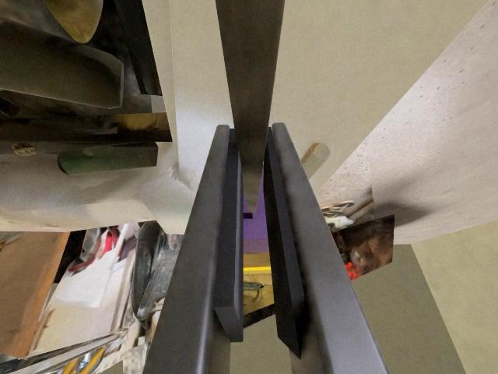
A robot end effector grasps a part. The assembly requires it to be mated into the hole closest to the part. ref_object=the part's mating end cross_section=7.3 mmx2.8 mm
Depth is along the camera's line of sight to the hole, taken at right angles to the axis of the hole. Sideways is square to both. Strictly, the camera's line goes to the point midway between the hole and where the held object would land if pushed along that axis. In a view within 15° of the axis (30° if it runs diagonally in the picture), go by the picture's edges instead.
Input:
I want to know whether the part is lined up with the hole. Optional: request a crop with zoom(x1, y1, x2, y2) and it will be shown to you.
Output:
zoom(200, 160, 300, 260)
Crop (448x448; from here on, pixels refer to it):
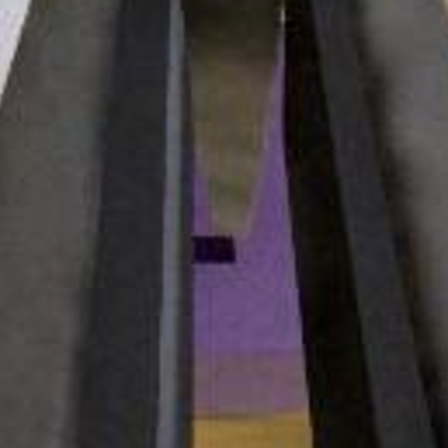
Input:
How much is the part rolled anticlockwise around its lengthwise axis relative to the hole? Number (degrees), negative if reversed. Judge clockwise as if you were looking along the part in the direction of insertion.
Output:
-11
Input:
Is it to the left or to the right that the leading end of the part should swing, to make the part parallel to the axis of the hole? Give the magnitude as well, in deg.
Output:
Left, 5°
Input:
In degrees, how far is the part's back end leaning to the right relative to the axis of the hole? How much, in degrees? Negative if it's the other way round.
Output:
-5
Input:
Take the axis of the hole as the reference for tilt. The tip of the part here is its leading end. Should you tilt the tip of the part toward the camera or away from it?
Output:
toward
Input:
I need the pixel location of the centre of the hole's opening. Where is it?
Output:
[209, 249]
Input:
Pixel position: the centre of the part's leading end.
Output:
[231, 230]
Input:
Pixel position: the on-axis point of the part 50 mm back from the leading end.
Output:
[232, 165]
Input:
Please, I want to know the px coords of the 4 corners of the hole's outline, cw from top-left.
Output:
[182, 235], [234, 236], [236, 263], [184, 263]
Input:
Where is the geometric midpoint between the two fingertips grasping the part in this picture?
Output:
[231, 8]
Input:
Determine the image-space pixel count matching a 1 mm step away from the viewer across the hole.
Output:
4.8
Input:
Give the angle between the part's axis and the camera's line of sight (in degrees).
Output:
9°
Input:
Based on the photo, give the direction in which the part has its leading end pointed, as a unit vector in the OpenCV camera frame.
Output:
[0.01, 0.28, 0.96]
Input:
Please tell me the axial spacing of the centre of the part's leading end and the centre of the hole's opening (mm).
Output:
11 mm
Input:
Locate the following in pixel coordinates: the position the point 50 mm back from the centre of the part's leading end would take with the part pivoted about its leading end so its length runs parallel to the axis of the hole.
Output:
[310, 89]
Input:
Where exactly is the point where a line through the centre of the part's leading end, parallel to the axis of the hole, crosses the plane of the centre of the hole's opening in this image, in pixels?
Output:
[219, 251]
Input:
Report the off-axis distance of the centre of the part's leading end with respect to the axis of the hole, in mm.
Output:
2 mm
